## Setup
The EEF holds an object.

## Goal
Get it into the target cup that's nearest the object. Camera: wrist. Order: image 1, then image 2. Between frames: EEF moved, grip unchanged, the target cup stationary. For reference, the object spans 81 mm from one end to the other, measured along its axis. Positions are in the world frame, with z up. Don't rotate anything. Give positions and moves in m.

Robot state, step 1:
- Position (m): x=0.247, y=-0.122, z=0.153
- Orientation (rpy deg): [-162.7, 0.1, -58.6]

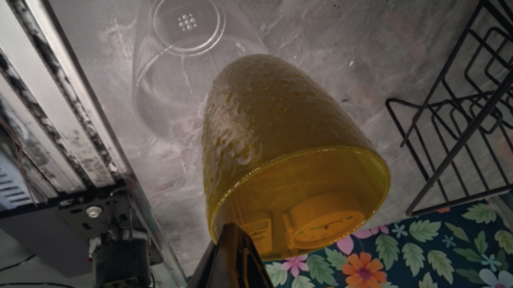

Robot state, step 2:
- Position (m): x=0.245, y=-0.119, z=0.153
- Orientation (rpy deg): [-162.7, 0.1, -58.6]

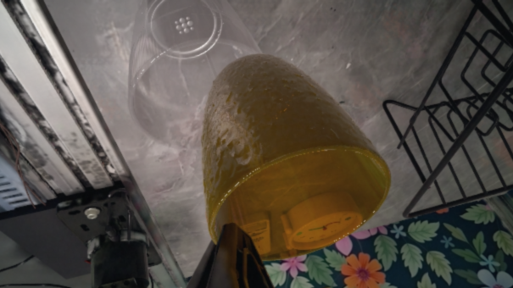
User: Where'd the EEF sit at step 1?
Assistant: x=0.247, y=-0.122, z=0.153
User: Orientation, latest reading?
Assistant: [-162.7, 0.1, -58.6]
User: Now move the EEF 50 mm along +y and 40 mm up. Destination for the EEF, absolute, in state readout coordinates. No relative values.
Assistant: x=0.245, y=-0.069, z=0.193
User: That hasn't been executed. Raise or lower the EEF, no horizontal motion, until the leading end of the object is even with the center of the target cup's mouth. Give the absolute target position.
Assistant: x=0.245, y=-0.119, z=0.146
